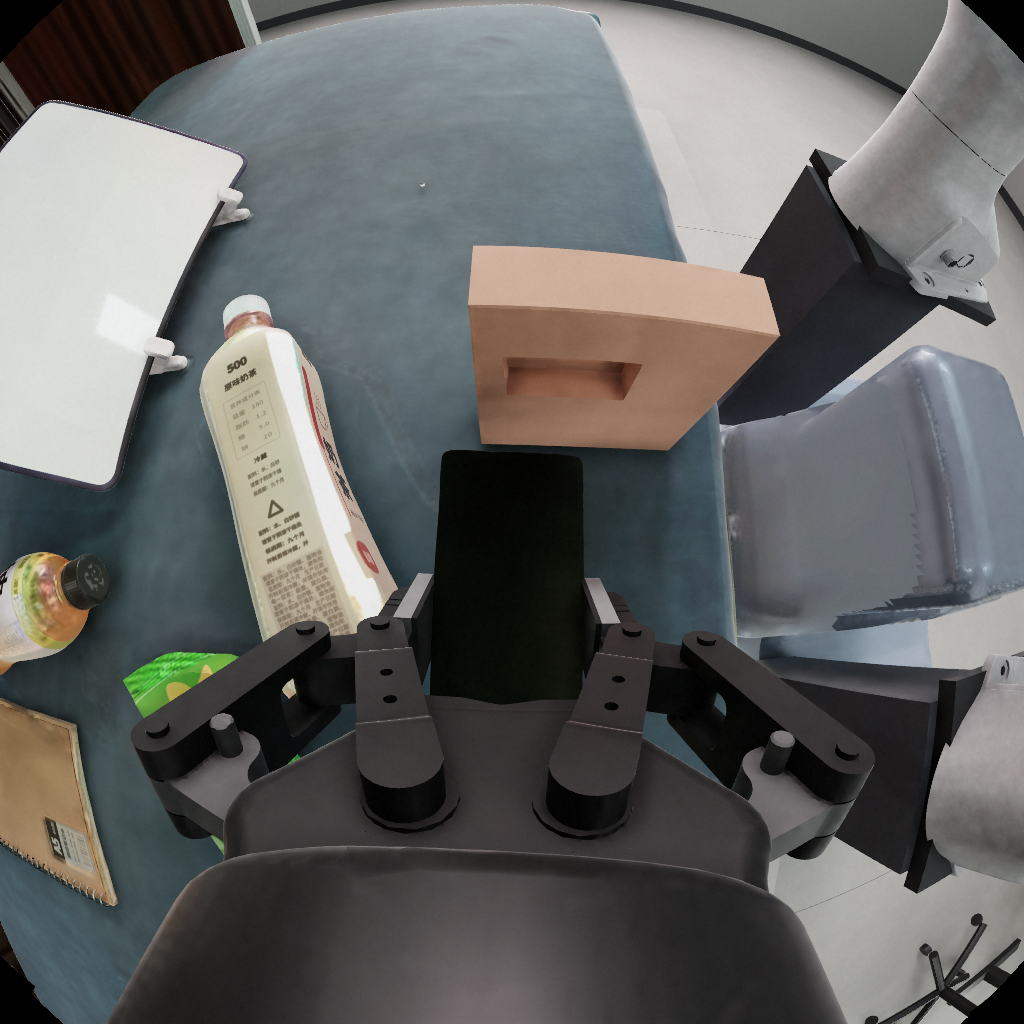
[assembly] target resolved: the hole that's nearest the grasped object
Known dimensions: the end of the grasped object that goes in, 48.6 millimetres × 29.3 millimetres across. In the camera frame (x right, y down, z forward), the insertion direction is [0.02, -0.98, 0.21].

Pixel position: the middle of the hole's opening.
(568,379)

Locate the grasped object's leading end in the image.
(510,465)

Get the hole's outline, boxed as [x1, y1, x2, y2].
[502, 356, 643, 400]

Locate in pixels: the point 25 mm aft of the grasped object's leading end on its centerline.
(508,531)

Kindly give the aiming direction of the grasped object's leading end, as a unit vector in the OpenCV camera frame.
[0.03, -0.97, 0.25]

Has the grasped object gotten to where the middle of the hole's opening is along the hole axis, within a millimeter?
No

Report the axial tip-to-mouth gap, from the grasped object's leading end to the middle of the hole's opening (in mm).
32.8

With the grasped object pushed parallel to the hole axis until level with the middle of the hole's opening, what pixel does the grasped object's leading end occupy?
(511,385)

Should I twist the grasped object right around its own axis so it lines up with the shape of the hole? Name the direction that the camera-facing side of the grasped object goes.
No

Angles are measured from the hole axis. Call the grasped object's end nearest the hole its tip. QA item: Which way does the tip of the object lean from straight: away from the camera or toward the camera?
The tip leans 2° away from the camera.

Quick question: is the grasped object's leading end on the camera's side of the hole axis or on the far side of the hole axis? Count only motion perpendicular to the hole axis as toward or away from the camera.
Far side

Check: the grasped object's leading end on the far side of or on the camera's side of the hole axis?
Far side

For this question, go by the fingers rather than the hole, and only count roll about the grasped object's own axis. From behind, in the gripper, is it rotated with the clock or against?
with

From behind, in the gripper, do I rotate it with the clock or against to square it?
against
